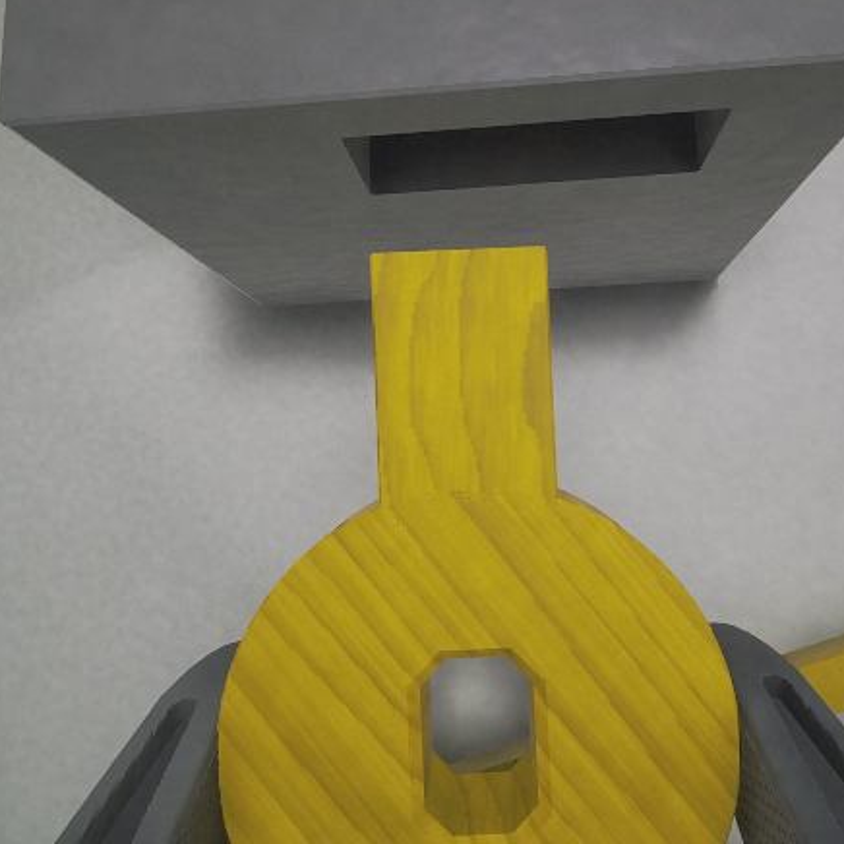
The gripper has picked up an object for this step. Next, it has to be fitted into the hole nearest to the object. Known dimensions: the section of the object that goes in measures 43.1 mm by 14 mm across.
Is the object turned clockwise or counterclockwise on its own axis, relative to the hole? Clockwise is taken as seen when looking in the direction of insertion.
clockwise
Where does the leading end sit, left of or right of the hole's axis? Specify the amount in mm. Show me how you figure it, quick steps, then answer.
Leading end at (460, 263), hole at (533, 156)
Gap along the axis ≈ 15.9 mm
Pushed straight in, it lands at (454, 131)
Its miss has a component of 77.3 px left
Scale that way ≈ 8.3 px/mm
Offset = 77.3 / 8.3 = 9.3 mm
Final answer: left, 9.3 mm
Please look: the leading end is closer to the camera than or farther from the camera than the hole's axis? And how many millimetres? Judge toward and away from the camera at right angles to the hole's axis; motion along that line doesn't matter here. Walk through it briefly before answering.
Leading end at (460, 263), hole at (533, 156)
Gap along the axis ≈ 15.9 mm
Pushed straight in, it lands at (454, 131)
Its miss has a component of 29.4 px closer to the camera
Scale that way ≈ 4.15 px/mm
Offset = 29.4 / 4.15 = 7.1 mm
Final answer: closer, 7.1 mm
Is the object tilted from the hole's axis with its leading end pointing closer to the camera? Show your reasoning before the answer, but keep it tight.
Leading end at (460, 263)
50 mm back along its center line: (479, 719)
If it were straight, that would be at (481, 742)
The difference has a component of 20.0 px farther from the camera
At about 3.34 px/mm, that's 20.0 / 3.34 = 6.0 mm
Its back end leans asin(6.0 / 50) = 7° that way, so its leading end points closer to the camera
Final answer: yes
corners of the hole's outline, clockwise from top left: (340, 137), (733, 107), (698, 171), (370, 195)
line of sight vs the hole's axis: 63°
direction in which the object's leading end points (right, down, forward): [-0.04, -1.00, 0.04]
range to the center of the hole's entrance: 9.0 cm
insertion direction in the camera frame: [-0.05, -0.99, 0.16]
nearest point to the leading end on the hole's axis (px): (541, 278)
